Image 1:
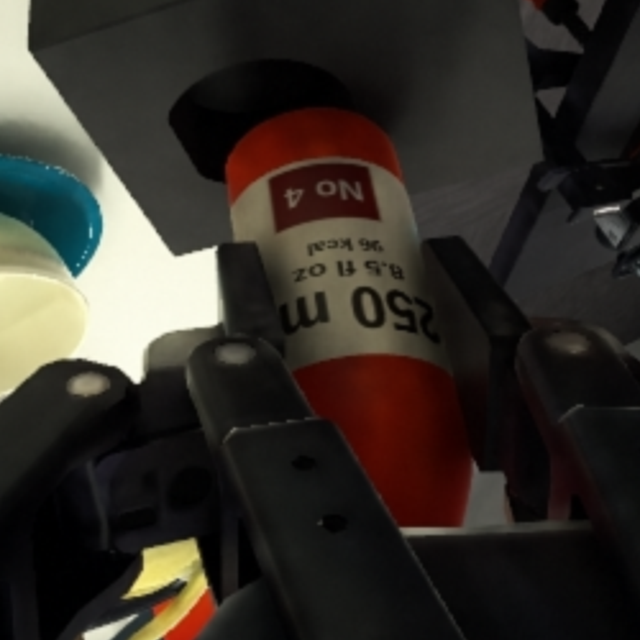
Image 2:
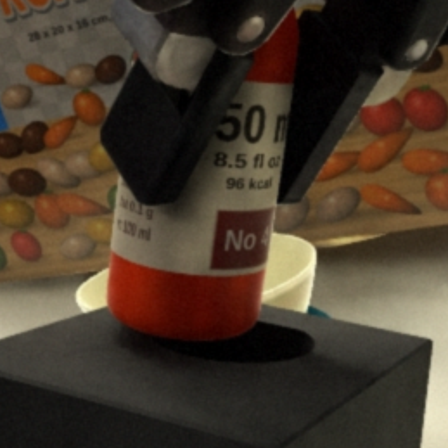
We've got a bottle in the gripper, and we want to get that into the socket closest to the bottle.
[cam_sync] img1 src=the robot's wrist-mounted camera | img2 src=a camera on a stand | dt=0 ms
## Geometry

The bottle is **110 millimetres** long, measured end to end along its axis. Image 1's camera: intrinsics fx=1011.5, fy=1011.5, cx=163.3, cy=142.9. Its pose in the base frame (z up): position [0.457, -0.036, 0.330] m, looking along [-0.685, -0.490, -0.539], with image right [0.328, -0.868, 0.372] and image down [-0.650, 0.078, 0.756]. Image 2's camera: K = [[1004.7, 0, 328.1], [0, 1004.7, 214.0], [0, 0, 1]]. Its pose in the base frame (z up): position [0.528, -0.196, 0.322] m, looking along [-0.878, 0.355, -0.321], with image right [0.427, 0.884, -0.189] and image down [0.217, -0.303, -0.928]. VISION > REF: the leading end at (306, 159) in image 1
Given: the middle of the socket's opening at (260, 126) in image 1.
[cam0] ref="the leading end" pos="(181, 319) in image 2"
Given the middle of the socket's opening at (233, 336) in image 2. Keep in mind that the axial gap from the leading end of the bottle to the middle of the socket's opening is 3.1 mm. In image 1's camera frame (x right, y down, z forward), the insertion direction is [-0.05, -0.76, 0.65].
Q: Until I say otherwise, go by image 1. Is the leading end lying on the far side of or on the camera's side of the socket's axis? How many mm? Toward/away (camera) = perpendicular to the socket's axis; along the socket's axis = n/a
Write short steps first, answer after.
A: Image 1: leading end at (306, 159), socket at (260, 126)
Image 2: leading end at (181, 319), socket at (233, 336)
Let g be the gap along the axis, d the offset away from image 1's camera, and s the offset to the right in image 1
s ≈ 7.7 mm
In image 1 it looks 7.6 mm out along the axis: 0.76 g + 0.65 d - 0.02 s = 7.6
In image 2 it looks -11.2 mm across the axis (right is positive): -0.79 d - 0.61 s = -11.2
Solving: g = 3.2 mm, d = 8.2 mm
Answer: Far side, 8.2 mm
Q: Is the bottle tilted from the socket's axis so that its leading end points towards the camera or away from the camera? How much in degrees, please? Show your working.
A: Leading end at (306, 159)
50 mm back along its center line: (352, 391)
If it were straight, that would be at (351, 400)
The difference has a component of 8.2 px towards the camera
At about 2.77 px/mm, that's 8.2 / 2.77 = 3.0 mm
Its rear end leans asin(3.0 / 50) = 3° that way, so its leading end points away from the camera
Answer: Away, 3 degrees
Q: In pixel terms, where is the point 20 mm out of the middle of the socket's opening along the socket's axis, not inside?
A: (273, 212)
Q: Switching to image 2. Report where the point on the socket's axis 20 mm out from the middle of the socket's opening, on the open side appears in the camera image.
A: (241, 246)
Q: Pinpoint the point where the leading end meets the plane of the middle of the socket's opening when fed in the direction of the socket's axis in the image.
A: (180, 334)
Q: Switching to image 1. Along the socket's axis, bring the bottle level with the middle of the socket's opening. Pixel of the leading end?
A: (304, 147)
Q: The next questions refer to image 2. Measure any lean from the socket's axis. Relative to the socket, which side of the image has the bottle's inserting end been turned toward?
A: Left
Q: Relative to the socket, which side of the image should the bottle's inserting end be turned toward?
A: Right
